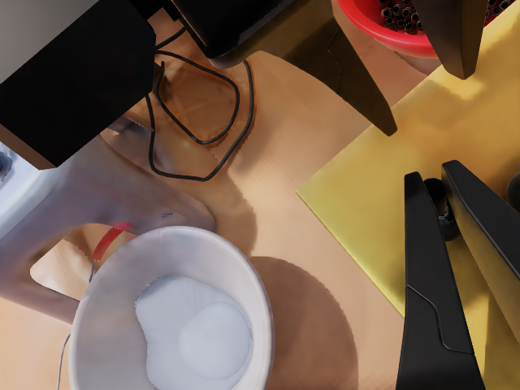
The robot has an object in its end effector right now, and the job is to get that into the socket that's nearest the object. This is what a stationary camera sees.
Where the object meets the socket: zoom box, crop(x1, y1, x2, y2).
crop(380, 150, 480, 250)
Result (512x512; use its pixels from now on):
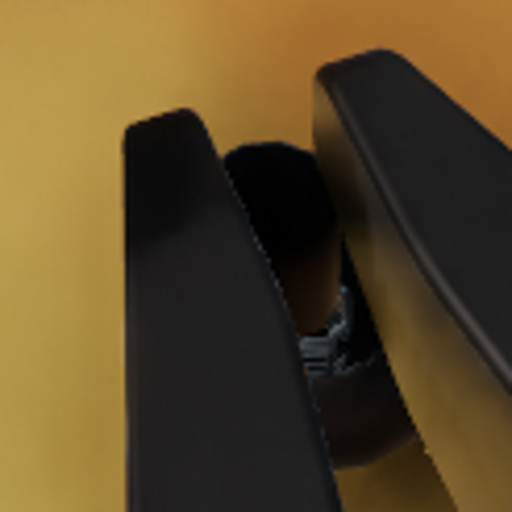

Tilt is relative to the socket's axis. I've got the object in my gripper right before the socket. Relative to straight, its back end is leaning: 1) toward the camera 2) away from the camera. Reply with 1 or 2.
2

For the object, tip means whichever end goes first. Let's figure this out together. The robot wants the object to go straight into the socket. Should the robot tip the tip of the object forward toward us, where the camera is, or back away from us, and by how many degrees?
Back away from us, 9 degrees.

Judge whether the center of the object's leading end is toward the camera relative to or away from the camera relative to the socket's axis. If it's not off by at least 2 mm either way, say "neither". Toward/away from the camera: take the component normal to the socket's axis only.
neither
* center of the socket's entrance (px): (313, 304)
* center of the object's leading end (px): (270, 292)
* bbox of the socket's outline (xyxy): [235, 235, 392, 374]
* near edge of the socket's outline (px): (315, 375)
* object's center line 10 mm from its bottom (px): (267, 217)
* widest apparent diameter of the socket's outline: 157 px
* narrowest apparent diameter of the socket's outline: 139 px
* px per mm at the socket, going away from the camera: 15.4
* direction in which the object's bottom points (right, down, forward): [0.34, 0.46, 0.82]
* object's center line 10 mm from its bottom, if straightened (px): (267, 243)
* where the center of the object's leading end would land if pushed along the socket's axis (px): (271, 313)
